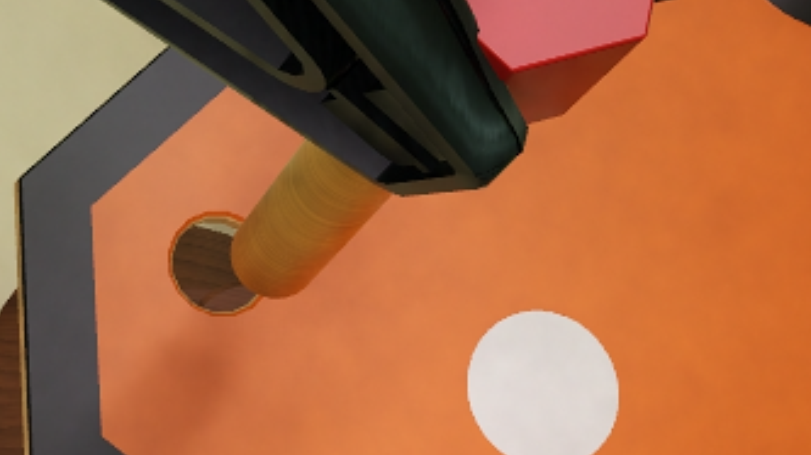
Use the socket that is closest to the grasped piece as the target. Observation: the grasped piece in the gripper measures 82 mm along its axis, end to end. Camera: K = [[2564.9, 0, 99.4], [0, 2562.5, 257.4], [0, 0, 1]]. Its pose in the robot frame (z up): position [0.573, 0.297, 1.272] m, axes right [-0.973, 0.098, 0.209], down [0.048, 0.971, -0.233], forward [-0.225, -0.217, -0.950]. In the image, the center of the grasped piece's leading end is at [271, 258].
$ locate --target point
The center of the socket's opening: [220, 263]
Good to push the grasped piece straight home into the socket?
No. Swing the grasped piece's tail end 4.6 deg right, pivoting on its leading end. Move the grasped piece 0.8 mm right and 4.6 mm up in the image. Then push it straight in.
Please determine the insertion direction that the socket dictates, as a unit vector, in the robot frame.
[0.00, 0.00, -1.00]
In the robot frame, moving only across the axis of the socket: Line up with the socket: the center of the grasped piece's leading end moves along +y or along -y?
-y
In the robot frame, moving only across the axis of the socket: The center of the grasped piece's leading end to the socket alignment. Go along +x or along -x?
-x
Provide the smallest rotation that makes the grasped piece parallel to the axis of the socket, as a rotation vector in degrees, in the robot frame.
[0, -5, 0]
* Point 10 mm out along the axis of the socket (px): [247, 238]
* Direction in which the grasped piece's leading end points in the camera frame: [-0.13, 0.23, 0.96]
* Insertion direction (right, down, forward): [-0.21, 0.23, 0.95]
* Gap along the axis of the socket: 20.8 mm
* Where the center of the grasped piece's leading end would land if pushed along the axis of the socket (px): [213, 308]
